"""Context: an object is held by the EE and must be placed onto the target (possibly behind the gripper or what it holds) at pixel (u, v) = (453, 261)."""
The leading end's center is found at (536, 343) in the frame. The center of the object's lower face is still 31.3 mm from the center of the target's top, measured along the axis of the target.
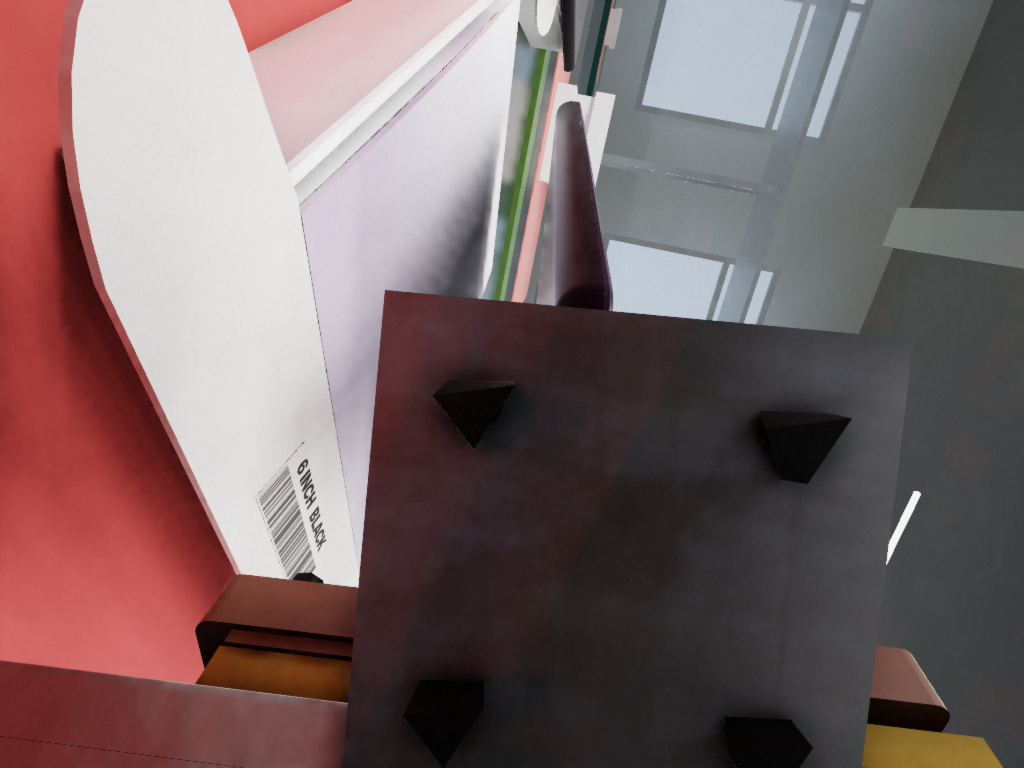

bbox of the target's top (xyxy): [362, 7, 517, 565]
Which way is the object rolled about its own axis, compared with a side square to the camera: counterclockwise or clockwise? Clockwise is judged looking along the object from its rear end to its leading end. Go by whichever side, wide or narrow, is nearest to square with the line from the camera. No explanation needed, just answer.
counterclockwise
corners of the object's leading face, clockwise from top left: (557, 102), (556, 304), (508, 679), (530, 355)
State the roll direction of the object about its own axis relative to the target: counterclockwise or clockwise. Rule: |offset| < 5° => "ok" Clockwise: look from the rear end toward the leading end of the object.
clockwise
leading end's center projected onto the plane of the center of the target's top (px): (440, 322)
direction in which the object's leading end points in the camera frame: [-1.00, -0.09, 0.01]
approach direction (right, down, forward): [-0.98, -0.21, 0.06]
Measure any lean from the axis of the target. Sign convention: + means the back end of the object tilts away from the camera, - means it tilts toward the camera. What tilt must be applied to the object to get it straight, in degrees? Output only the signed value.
-3
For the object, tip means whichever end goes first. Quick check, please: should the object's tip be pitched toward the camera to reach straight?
No
